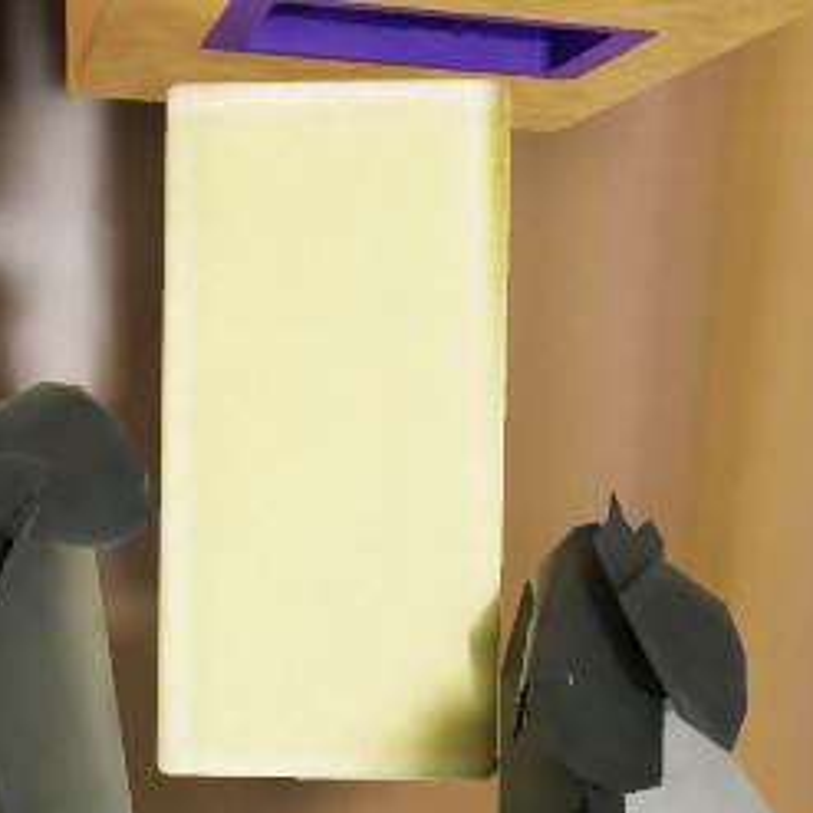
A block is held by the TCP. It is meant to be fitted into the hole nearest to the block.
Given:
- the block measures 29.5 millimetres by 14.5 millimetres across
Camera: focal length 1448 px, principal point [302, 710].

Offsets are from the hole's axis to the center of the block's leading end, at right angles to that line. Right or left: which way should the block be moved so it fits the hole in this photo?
right
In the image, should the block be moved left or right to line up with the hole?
Right
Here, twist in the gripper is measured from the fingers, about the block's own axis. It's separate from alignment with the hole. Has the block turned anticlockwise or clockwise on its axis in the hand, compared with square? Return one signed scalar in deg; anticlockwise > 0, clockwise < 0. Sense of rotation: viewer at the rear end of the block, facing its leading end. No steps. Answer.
3
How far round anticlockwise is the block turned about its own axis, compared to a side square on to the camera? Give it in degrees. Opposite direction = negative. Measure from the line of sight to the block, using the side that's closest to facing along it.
4
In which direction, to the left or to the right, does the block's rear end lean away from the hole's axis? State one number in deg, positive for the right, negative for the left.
1
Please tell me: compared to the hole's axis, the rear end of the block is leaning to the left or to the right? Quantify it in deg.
1° right
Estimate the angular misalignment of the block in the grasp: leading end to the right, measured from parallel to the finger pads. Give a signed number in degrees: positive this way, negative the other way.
0
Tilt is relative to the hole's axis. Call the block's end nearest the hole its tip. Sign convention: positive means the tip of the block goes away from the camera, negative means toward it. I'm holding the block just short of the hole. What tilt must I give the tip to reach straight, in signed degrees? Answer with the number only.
-9
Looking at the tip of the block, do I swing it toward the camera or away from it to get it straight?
Toward
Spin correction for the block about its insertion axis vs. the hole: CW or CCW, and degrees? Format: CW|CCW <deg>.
CW 19
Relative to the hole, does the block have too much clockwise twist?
No.
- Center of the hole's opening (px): [422, 40]
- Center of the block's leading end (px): [341, 109]
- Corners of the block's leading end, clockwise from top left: [165, 79], [512, 74], [502, 137], [191, 140]
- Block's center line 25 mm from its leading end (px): [336, 389]
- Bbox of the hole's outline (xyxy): [238, 1, 617, 74]
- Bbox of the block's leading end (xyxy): [165, 74, 512, 140]
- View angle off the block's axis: 69°
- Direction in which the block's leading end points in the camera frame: [0.02, -1.00, -0.03]
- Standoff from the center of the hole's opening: 5.9 mm
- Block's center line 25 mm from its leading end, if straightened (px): [334, 394]
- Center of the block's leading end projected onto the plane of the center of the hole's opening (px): [343, 39]
